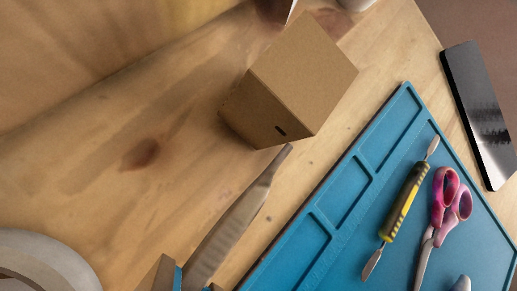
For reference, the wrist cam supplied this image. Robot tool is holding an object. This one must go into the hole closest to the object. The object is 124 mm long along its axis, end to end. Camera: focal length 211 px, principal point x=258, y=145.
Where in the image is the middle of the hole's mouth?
x=280, y=131
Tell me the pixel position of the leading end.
x=290, y=144
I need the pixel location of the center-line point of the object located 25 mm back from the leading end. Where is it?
x=254, y=192
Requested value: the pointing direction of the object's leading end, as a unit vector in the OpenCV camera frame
[0.60, -0.77, 0.19]
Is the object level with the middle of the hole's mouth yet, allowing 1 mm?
no
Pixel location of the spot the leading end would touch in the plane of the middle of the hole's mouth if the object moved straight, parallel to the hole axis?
x=295, y=137
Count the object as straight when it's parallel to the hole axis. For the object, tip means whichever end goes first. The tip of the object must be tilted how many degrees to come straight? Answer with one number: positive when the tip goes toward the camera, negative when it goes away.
-7°
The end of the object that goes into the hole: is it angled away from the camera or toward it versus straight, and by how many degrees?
Toward the camera, 7°
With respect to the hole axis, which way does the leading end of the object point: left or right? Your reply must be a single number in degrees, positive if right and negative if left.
0
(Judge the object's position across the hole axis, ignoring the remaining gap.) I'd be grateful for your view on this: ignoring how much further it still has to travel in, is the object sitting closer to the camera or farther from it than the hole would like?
closer
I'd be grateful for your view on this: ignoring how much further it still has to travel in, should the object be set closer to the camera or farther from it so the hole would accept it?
farther
